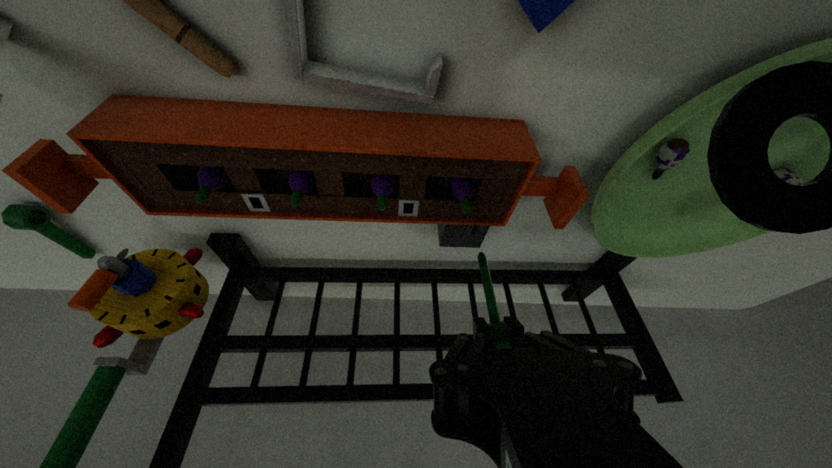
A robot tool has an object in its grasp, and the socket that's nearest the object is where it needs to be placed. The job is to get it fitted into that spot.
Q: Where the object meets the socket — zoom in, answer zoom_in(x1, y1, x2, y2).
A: zoom_in(430, 210, 530, 310)
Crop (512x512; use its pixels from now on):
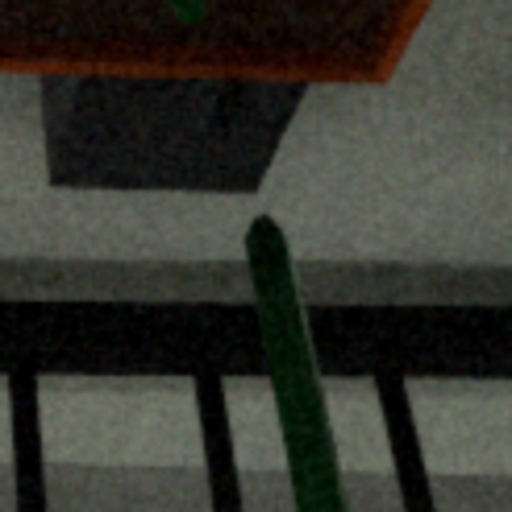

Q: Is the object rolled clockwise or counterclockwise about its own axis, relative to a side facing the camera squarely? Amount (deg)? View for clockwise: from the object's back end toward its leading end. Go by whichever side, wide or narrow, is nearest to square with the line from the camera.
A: Hard to tell from this view: somewhere between 5.0 degrees clockwise and 23.0 degrees counterclockwise. I'd look again from closer, or from another side.

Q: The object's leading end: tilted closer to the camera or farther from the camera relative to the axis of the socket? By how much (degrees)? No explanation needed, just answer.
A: 4.3 degrees farther

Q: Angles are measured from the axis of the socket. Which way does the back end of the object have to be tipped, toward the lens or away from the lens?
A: Away from the lens

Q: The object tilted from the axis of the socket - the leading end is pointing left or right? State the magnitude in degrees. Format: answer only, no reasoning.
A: 0.6 degrees left

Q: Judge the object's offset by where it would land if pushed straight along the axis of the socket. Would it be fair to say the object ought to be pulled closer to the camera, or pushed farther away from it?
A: pulled

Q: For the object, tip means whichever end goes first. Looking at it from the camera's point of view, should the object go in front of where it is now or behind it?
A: front

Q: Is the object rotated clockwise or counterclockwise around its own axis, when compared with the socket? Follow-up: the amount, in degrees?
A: Unclear from this view: probably between 24.0 degrees counterclockwise and 52.0 degrees counterclockwise. A closer look or another angle would help.
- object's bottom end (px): (264, 225)
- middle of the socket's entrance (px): (245, 103)
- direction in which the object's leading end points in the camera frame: [-0.02, -0.75, 0.66]
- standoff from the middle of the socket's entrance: 22.8 mm
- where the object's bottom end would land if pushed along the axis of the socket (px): (242, 111)
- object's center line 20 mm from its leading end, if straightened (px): (286, 336)
